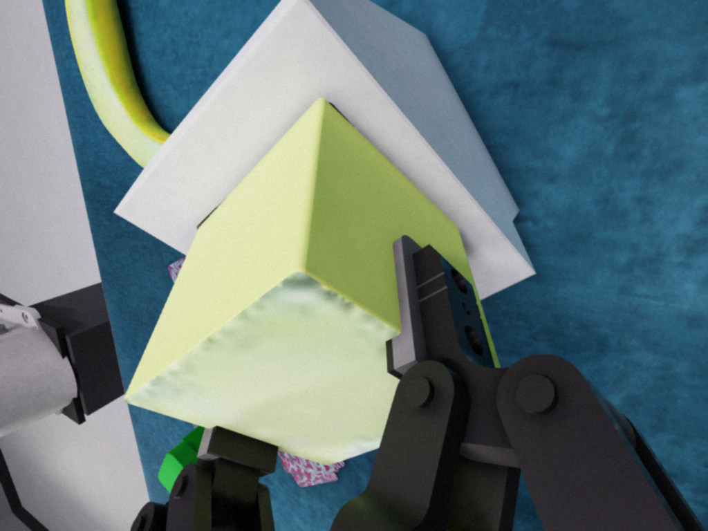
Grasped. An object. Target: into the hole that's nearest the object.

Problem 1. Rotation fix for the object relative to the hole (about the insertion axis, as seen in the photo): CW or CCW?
CW

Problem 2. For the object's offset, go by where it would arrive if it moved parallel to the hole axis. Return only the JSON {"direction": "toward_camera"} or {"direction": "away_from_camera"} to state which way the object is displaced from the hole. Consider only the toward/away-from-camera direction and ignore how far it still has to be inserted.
{"direction": "toward_camera"}
